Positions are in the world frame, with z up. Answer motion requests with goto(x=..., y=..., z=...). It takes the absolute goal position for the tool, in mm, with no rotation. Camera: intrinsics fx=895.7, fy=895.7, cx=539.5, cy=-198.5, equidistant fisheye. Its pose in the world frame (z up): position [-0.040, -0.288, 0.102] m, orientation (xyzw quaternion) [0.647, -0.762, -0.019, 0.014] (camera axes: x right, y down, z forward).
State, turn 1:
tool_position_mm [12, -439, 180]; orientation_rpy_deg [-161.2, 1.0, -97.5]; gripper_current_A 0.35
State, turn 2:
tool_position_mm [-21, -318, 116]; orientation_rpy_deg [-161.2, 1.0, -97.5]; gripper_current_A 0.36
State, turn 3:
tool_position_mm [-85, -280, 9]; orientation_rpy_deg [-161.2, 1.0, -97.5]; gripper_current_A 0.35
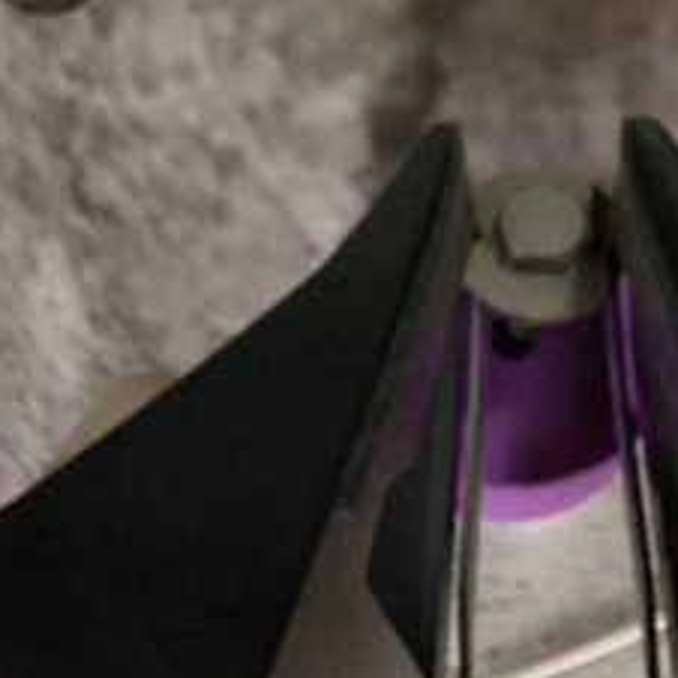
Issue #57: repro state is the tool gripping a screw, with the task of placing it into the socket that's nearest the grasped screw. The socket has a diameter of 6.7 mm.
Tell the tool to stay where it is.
goto(x=-85, y=-280, z=9)
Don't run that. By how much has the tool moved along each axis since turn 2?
[-64, 38, -107]
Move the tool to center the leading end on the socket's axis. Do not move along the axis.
goto(x=-85, y=-278, z=10)
